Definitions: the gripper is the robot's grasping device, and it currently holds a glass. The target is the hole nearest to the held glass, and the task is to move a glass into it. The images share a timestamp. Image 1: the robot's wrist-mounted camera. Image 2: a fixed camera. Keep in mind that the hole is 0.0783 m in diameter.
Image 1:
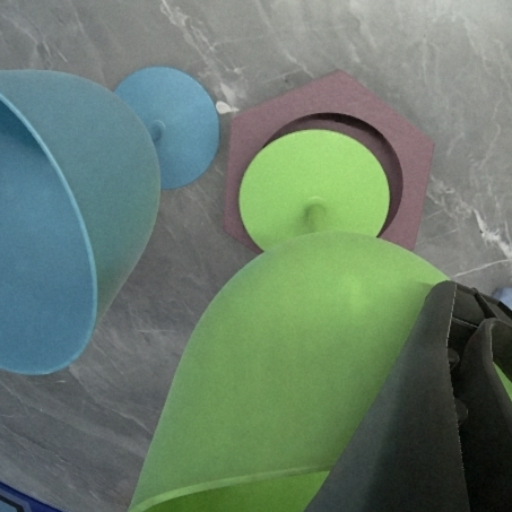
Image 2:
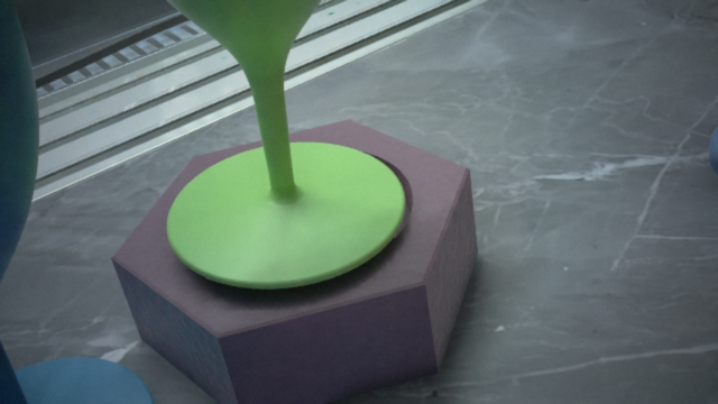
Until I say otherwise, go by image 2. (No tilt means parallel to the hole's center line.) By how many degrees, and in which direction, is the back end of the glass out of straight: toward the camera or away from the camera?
2°, toward the camera
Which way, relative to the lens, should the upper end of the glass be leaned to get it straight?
Away from the lens
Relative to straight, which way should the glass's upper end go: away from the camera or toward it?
Its upper end should go away from the camera.
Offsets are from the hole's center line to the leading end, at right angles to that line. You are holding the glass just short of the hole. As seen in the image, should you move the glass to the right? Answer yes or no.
Yes
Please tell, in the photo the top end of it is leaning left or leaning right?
right
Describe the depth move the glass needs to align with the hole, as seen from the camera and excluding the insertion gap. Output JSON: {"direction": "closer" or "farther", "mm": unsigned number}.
{"direction": "farther", "mm": 8.2}
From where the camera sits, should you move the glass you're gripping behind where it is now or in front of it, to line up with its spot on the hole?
Behind
